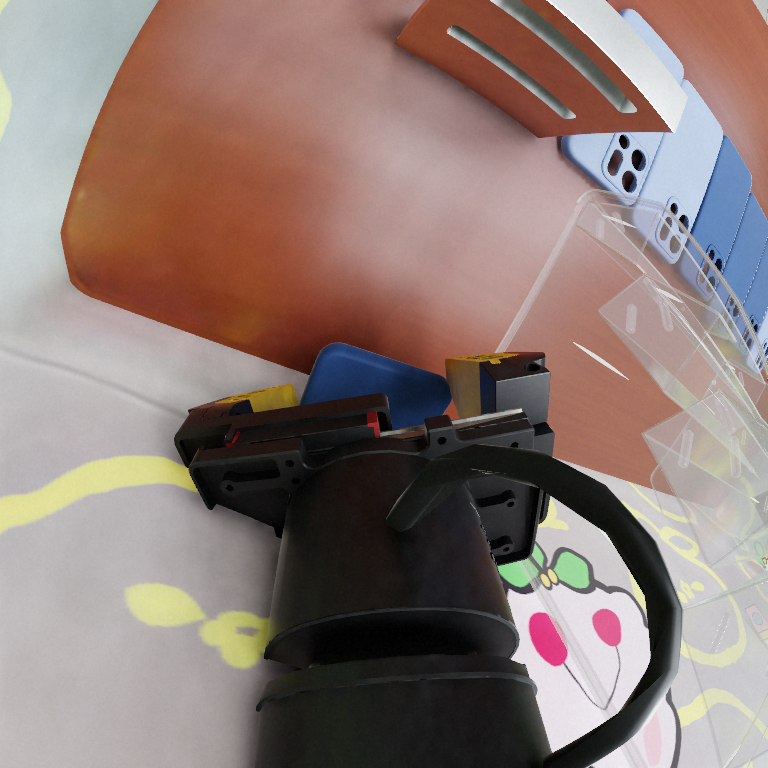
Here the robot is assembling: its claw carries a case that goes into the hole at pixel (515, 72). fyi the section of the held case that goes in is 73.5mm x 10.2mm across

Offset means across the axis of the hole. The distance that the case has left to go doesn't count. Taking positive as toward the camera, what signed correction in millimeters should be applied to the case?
+6 mm
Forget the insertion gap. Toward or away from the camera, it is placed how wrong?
Too far away from the camera
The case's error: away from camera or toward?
Away from the camera.
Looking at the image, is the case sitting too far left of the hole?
No
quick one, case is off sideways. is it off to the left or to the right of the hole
to the right
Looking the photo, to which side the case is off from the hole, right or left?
Right
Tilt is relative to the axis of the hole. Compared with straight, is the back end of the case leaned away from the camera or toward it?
Away from the camera
